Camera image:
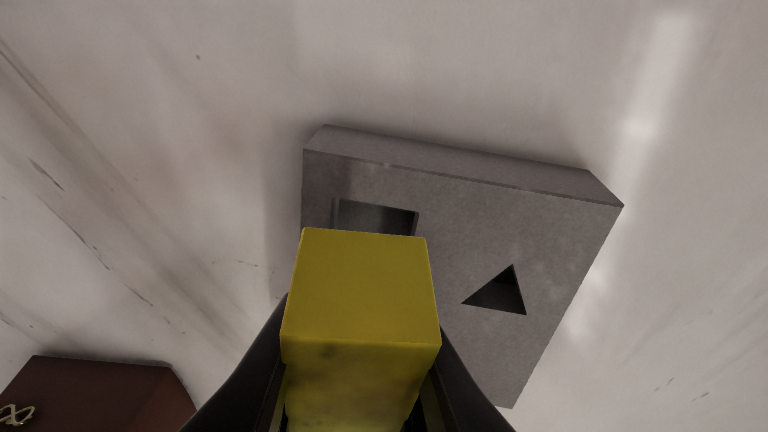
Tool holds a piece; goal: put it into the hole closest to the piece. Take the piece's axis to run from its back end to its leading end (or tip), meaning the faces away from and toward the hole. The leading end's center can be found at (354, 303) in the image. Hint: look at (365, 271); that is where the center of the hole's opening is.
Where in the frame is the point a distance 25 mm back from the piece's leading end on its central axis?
(350, 390)
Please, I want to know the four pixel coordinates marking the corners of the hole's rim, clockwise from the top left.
(331, 196), (419, 212), (392, 331), (321, 318)
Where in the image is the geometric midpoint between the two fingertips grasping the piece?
(354, 313)
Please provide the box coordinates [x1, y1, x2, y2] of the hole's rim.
[321, 196, 419, 331]
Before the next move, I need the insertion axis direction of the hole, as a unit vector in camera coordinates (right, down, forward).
[0.09, -0.49, 0.87]
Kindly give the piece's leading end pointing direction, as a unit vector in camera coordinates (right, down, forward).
[-0.02, -0.65, 0.76]
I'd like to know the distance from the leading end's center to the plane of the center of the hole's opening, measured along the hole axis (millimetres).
31 mm
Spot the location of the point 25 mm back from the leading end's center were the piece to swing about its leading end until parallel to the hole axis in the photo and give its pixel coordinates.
(337, 379)
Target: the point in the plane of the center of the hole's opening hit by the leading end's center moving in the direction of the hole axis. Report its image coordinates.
(368, 242)
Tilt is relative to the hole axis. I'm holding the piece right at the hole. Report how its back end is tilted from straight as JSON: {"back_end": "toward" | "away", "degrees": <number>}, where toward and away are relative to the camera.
{"back_end": "away", "degrees": 9}
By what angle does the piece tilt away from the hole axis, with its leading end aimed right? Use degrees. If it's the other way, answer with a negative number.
-8
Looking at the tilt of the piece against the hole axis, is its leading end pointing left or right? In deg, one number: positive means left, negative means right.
8
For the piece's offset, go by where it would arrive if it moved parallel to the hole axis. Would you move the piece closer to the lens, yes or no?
No
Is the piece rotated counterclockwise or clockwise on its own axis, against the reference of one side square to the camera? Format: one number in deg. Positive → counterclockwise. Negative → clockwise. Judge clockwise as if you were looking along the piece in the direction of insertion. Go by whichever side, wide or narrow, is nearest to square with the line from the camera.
-4
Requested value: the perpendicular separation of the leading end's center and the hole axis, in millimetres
13 mm
